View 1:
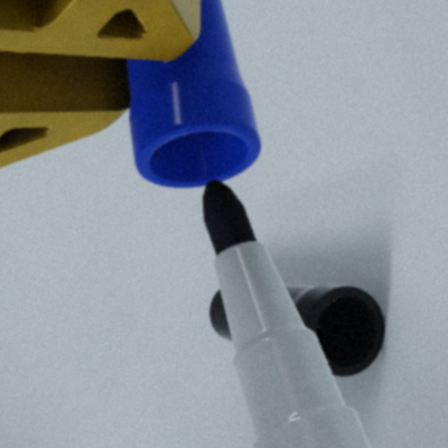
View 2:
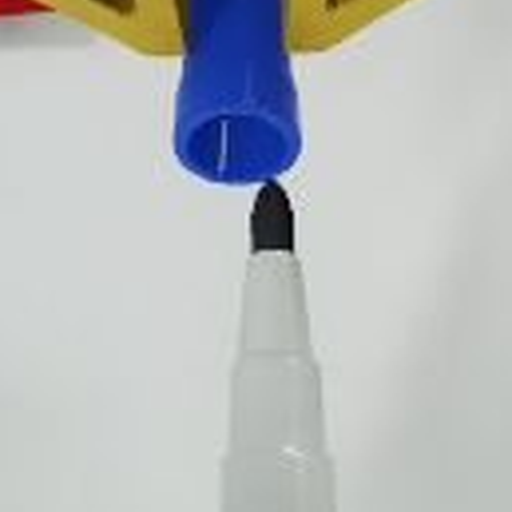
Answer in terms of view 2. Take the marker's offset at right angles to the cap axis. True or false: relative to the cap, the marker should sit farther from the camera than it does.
True

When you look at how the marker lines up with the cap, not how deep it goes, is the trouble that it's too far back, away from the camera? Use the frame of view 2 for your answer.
No

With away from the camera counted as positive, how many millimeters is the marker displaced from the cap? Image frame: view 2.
-1.6 mm

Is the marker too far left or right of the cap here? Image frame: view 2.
right

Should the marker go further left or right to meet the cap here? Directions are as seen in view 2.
left

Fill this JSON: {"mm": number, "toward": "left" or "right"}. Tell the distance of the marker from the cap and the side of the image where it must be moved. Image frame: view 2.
{"mm": 3.6, "toward": "left"}

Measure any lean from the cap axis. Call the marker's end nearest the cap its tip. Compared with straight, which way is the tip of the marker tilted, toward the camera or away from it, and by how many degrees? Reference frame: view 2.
Toward the camera, 12°
